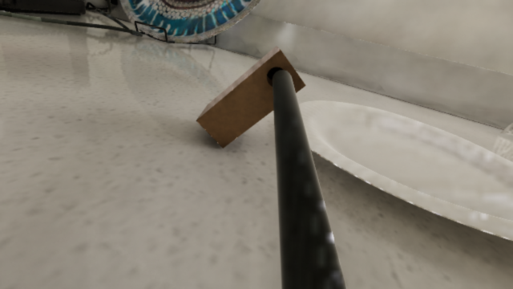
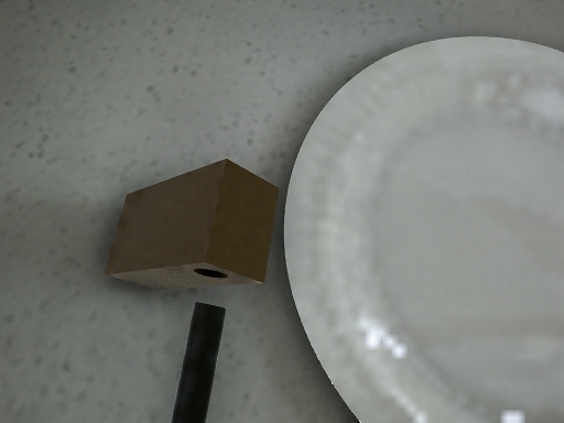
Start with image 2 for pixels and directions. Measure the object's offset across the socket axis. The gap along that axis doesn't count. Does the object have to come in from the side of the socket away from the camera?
No
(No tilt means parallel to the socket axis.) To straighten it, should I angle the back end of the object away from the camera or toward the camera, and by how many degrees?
Toward the camera, 8 degrees
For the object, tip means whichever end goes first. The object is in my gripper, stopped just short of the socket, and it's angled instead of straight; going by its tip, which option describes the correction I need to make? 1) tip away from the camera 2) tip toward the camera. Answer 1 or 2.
1
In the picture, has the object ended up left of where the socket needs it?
No
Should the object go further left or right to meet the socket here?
left
